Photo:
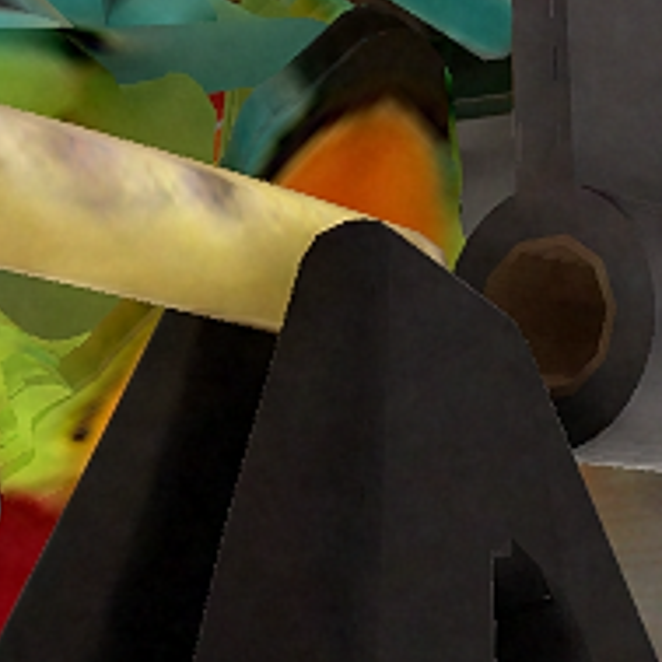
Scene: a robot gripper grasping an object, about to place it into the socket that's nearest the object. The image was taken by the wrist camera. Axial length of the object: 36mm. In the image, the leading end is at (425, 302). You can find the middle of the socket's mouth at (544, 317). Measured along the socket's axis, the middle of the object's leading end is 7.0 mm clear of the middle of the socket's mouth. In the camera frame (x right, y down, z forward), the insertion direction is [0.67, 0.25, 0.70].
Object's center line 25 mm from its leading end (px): (28, 197)
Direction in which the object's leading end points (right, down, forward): [0.67, 0.30, 0.67]
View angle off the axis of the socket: 39 degrees
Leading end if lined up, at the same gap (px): (455, 300)
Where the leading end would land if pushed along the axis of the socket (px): (515, 318)
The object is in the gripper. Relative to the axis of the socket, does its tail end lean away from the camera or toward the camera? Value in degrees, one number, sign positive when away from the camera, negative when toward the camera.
1
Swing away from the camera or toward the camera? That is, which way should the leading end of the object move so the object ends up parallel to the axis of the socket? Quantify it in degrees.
Away, 1 degree
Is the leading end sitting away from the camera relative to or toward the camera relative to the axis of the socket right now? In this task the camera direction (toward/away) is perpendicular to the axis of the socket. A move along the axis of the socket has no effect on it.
Away
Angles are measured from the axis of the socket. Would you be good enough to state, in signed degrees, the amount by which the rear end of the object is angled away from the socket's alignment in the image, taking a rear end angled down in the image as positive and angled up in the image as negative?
-3°
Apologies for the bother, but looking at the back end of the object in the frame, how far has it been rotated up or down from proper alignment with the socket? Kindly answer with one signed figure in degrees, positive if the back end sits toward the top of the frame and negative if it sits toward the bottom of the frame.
+3°
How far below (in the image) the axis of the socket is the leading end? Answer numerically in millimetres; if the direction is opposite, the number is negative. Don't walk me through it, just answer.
0.3
